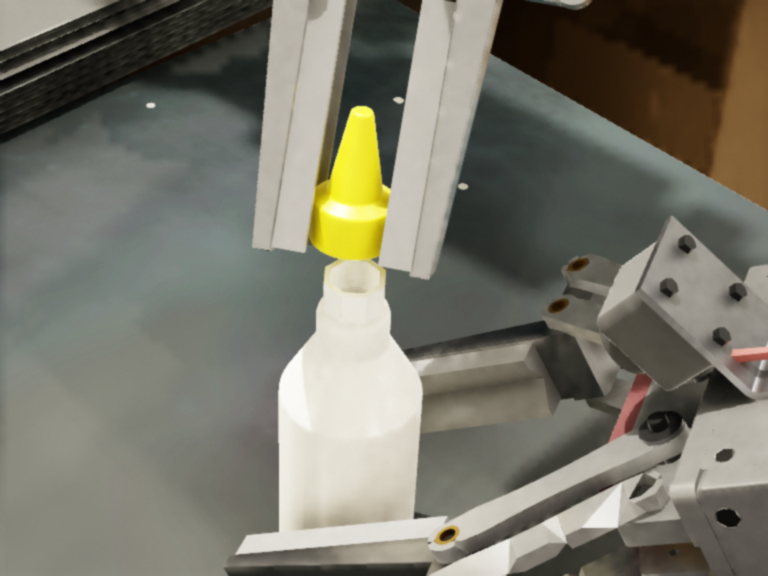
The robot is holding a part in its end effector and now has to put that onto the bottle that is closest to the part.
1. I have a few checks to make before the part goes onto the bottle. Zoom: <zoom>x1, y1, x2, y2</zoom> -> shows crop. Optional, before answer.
<zoom>180, 40, 490, 350</zoom>
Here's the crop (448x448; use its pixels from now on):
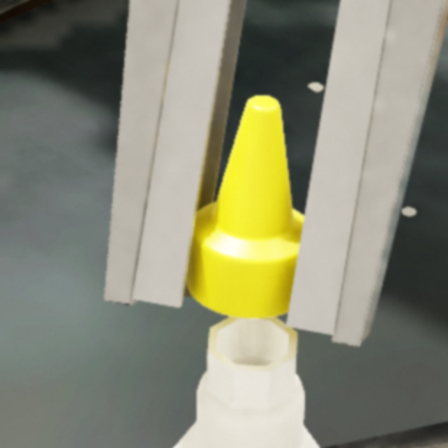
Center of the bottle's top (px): [252, 341]
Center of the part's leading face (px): [247, 287]
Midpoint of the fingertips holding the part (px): [242, 302]
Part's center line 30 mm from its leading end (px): [261, 124]
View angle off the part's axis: 58°
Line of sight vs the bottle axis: 50°
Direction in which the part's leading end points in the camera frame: [-0.09, 0.83, 0.55]

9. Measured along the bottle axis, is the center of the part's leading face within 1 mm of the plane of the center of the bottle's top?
No
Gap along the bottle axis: 9.2 mm
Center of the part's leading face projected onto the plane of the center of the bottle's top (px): [245, 330]

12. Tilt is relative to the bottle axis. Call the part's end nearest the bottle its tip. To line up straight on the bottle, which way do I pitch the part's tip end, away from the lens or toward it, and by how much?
Away from the lens, 7°

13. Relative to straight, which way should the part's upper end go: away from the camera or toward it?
Its upper end should go toward the camera.

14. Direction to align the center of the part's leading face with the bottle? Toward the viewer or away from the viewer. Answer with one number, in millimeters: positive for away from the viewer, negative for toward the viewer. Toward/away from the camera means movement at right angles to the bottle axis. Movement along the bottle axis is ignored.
-2.8

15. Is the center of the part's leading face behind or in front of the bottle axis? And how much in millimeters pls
Behind, 2.8 mm

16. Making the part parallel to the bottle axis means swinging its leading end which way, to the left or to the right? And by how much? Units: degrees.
Right, 3°
